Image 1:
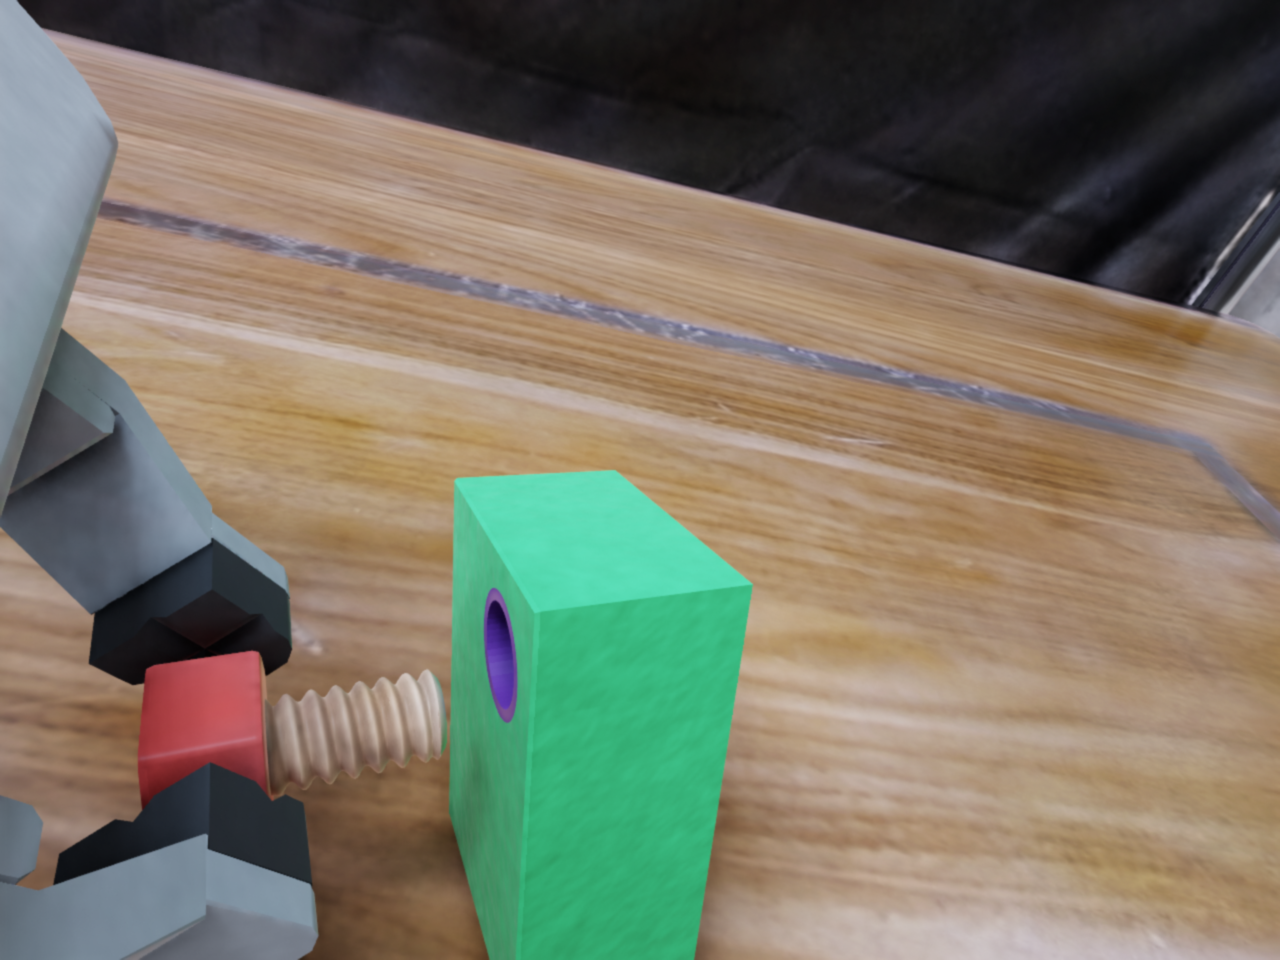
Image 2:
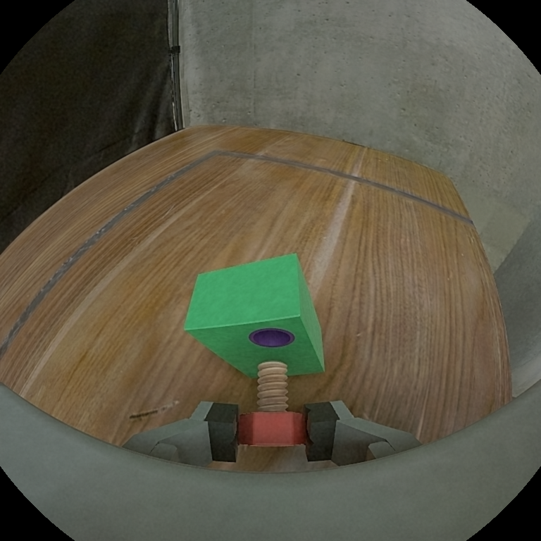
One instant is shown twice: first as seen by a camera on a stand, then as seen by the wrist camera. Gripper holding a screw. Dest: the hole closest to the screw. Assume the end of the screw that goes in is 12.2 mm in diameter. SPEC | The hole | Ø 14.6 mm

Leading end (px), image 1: (439, 712)
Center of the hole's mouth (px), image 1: (499, 654)
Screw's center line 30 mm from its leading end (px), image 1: (189, 762)
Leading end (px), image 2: (272, 364)
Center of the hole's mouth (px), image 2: (271, 338)
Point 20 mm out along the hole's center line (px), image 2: (270, 388)
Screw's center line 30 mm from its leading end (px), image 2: (272, 436)
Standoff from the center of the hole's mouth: 7 mm
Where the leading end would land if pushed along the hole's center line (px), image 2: (272, 348)
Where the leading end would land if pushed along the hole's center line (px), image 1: (492, 703)
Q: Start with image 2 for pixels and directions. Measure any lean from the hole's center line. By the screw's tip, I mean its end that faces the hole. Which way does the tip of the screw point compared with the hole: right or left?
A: Left
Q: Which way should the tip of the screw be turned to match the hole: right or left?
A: Right
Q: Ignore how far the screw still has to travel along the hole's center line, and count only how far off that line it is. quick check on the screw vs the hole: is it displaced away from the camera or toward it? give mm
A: away from the camera, 10 mm
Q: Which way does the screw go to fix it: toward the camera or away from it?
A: Toward the camera, 10 mm.
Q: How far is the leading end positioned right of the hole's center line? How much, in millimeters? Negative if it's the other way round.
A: +1
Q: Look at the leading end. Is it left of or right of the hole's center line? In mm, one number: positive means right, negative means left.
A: +1
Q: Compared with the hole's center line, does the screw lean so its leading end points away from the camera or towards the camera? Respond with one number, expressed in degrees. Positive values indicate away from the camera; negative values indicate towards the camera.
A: 0
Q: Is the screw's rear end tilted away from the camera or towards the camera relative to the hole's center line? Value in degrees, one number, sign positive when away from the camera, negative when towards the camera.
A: 0
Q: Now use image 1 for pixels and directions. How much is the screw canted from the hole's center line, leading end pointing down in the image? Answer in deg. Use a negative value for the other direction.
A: -1
